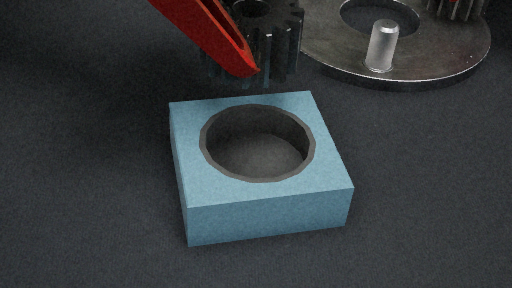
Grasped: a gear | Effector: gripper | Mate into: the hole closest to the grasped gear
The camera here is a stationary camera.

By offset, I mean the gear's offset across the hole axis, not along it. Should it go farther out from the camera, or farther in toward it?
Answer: Farther in toward the camera, 22.5 mm.

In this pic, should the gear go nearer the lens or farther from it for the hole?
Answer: Nearer

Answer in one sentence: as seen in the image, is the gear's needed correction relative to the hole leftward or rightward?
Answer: Its needed correction is rightward.
